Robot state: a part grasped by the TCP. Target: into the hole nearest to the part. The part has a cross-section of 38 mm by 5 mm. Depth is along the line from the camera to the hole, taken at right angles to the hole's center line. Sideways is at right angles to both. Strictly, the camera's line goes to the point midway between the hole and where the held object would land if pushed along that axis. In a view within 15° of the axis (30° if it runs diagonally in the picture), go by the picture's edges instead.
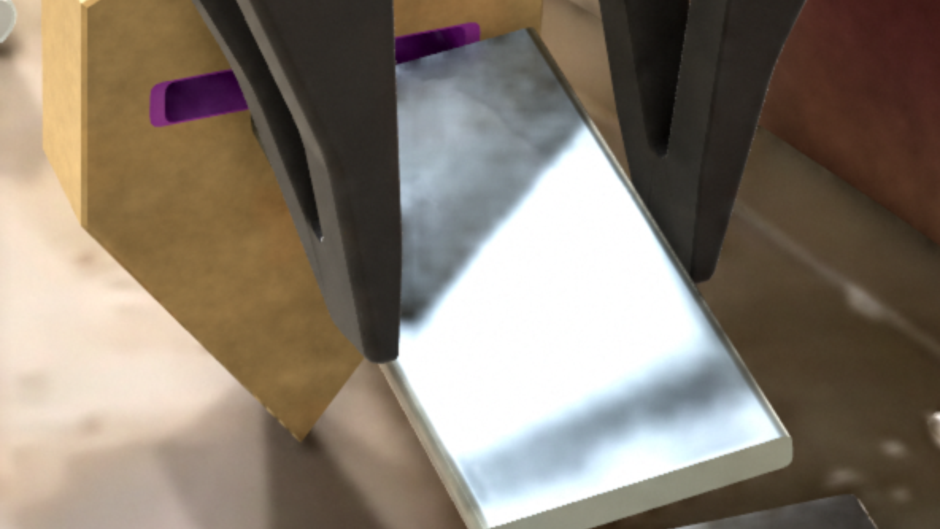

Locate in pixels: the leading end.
(395, 81)
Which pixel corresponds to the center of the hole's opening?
(316, 74)
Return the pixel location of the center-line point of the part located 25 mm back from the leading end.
(466, 202)
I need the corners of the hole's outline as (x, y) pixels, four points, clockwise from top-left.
(165, 83), (466, 25), (464, 65), (164, 124)
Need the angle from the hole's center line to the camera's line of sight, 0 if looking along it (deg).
43
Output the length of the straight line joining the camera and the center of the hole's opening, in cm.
60.2 cm
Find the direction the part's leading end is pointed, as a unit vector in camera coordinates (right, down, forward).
[-0.37, -0.62, 0.69]
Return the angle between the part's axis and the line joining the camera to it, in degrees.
43
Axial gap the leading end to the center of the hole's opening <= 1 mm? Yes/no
Yes
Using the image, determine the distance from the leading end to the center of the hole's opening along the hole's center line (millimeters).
0.3
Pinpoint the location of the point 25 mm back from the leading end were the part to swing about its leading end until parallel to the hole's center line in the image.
(467, 204)
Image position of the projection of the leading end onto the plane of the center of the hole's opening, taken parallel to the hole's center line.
(394, 79)
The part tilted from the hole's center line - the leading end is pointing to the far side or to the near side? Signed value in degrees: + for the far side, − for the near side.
1
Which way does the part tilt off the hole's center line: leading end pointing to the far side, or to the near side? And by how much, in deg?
1° to the far side
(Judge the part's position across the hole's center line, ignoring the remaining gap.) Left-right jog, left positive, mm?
8.0 mm
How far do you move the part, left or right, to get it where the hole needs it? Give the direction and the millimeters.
8.0 mm left
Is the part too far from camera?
Yes
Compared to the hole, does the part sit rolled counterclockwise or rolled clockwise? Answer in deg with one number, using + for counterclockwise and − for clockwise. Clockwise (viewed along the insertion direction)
6
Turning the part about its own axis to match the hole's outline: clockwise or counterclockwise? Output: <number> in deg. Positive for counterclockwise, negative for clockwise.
-6
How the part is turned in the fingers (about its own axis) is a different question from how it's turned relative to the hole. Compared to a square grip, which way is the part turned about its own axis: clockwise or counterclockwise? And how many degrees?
5° counterclockwise
